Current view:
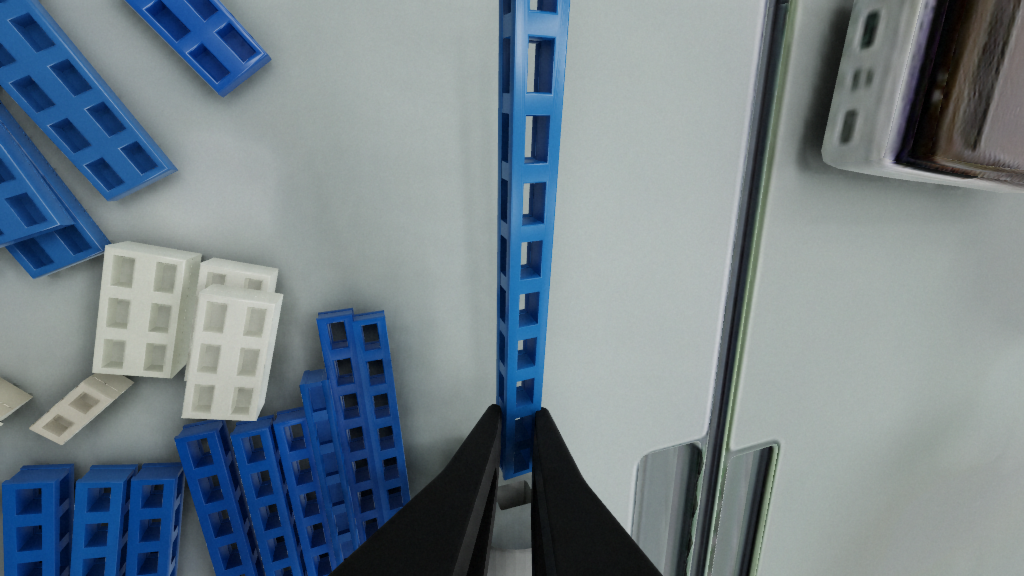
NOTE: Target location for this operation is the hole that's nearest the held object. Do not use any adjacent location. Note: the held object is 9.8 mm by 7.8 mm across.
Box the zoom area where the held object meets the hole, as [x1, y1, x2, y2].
[380, 340, 600, 560]
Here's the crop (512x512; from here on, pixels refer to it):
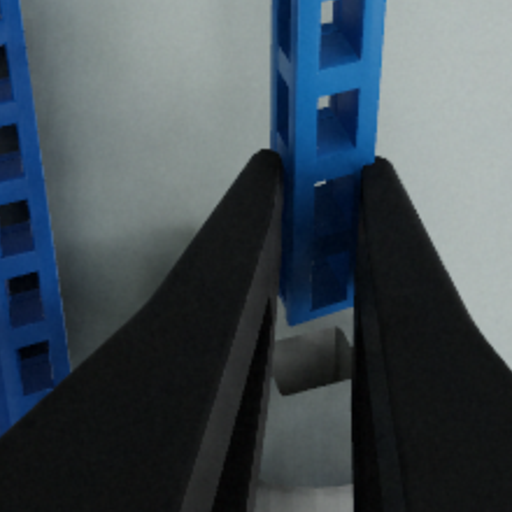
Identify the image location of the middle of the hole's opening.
(312, 359)
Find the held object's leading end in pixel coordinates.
(316, 290)
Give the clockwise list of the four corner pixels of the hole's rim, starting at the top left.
(258, 344), (339, 325), (367, 374), (281, 397)
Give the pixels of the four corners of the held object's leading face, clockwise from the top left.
(267, 277), (340, 255), (366, 304), (289, 329)
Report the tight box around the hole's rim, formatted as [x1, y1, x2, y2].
[258, 325, 367, 397]
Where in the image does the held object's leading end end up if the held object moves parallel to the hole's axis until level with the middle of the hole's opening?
(314, 377)
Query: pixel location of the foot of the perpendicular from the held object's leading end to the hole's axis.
(314, 274)
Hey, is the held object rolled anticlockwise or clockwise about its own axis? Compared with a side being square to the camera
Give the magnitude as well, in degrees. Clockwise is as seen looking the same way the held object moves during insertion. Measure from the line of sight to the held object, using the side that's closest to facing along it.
anticlockwise, 24°
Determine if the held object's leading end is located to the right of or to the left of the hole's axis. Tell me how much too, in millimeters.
right, 0.3 mm
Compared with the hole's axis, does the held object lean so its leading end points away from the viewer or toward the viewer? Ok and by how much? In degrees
away, 13°
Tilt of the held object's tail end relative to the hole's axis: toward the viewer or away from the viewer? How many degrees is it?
toward, 13°
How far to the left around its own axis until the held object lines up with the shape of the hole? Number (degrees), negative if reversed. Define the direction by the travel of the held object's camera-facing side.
2
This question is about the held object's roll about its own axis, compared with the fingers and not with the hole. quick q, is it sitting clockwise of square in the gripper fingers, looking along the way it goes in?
no
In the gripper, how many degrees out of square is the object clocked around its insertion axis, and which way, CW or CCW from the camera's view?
25° CCW
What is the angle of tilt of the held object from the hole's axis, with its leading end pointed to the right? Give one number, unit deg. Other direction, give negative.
0
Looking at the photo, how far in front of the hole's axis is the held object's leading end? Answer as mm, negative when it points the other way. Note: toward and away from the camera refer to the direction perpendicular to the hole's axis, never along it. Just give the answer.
3.0
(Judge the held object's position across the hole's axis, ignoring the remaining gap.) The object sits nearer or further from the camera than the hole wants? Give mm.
Nearer, 3.0 mm.
